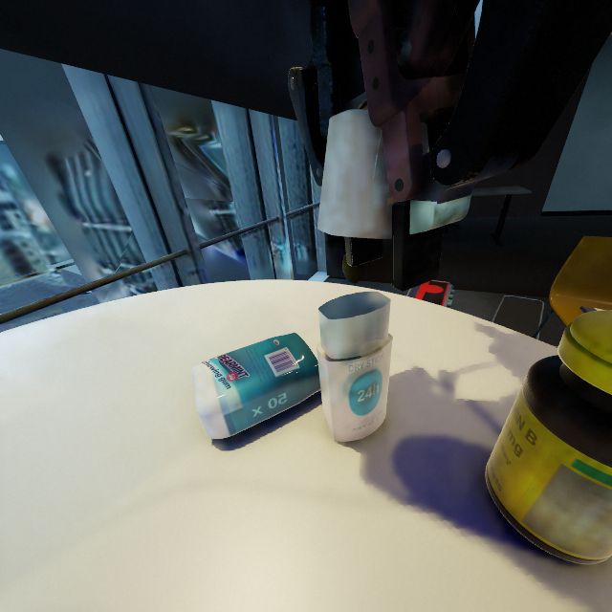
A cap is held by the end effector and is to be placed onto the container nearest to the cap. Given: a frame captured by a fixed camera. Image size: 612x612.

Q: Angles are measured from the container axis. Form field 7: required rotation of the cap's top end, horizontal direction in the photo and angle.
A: Left, 10°
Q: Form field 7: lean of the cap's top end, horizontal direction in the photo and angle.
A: Right, 10°
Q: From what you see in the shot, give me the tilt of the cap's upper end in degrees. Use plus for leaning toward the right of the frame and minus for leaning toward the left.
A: 10°
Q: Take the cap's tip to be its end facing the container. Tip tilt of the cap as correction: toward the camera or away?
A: As correction, the tip should be tilted 4° away from the camera.
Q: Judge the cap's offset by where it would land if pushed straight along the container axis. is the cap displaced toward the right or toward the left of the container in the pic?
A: toward the right
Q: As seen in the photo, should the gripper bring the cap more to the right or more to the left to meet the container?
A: It should bring it more to the left.
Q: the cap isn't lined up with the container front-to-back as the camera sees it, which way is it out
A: back, away from the camera
